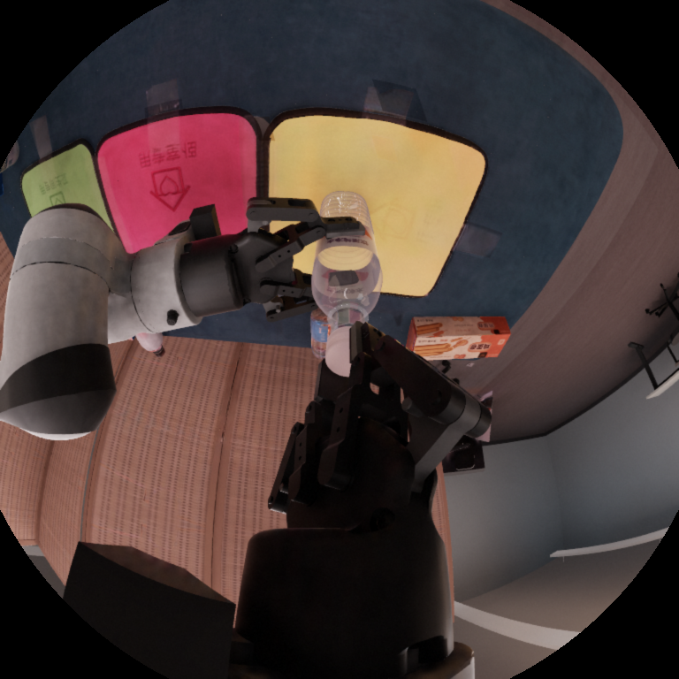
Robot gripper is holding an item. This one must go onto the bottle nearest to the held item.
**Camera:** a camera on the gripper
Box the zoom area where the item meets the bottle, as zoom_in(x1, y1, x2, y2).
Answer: zoom_in(300, 320, 400, 420)
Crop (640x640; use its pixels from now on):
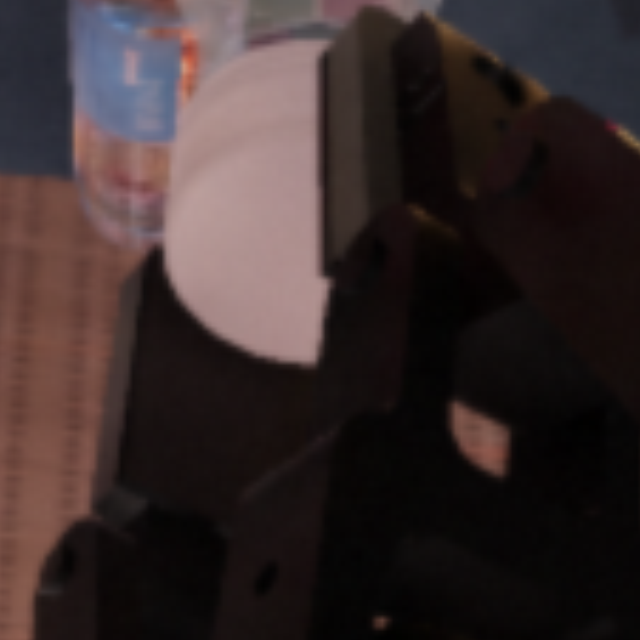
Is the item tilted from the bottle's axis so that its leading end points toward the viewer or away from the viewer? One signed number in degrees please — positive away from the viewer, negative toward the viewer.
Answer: 16.4
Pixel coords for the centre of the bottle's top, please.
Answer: x=312, y=91
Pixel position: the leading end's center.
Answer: x=317, y=159
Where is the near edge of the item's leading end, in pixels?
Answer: x=315, y=37
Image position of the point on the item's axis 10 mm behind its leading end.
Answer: x=316, y=216
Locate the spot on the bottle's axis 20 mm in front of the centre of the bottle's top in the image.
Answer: x=315, y=236
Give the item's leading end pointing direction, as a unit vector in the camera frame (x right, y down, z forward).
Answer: [0.04, -0.58, 0.81]
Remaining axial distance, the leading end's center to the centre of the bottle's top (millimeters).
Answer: 9.8 mm
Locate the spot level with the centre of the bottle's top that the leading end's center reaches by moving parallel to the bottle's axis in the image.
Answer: x=315, y=90
